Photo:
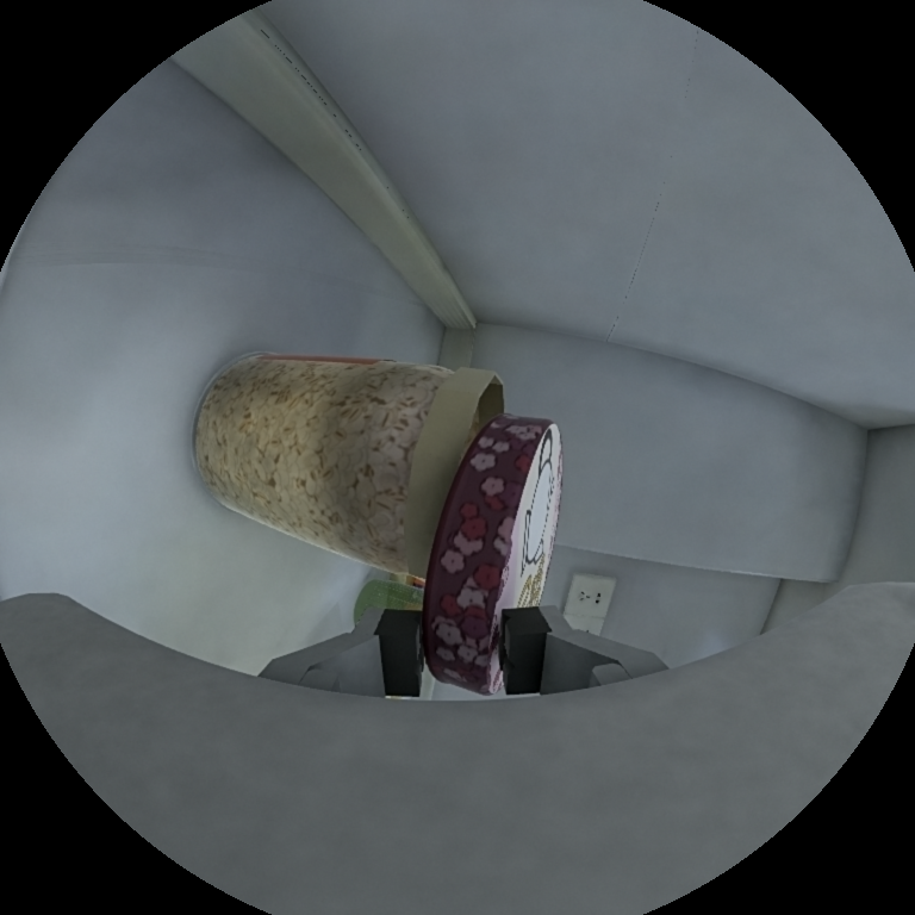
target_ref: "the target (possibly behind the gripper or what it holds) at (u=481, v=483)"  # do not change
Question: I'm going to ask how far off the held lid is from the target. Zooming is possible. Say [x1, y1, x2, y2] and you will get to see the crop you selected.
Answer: [110, 290, 680, 860]
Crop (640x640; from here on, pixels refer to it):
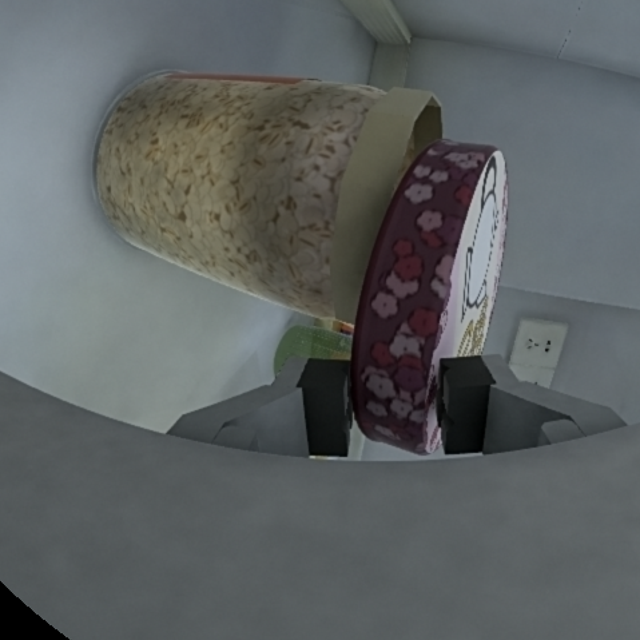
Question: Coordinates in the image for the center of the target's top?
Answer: (417, 217)
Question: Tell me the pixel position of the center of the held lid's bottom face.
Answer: (426, 293)
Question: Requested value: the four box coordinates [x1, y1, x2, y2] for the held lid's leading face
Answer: [346, 139, 466, 439]
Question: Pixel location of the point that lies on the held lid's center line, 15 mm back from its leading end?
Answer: (469, 302)
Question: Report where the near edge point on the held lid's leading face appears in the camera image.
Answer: (354, 301)
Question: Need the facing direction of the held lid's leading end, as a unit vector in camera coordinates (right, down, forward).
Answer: [-0.90, -0.12, 0.41]
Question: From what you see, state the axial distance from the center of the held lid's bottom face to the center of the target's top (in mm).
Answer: 11.3 mm
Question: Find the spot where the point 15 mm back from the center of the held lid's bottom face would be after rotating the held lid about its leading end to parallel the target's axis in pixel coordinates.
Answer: (469, 303)
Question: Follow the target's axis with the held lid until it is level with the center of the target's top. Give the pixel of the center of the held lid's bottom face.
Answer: (394, 286)
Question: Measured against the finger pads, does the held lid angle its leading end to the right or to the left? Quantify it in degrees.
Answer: Left, 64°
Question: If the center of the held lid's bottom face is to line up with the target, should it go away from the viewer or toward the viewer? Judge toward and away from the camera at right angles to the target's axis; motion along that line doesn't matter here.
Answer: Away
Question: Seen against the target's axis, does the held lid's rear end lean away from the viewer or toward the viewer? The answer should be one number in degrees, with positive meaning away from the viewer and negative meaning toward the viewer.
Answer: -10
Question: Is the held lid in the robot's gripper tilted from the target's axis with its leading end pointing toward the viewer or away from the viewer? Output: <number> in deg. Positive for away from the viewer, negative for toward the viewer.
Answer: 10
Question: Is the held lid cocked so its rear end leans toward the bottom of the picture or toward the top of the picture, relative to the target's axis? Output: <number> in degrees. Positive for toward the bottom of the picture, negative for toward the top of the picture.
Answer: -1
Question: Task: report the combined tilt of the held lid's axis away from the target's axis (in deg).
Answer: 10°
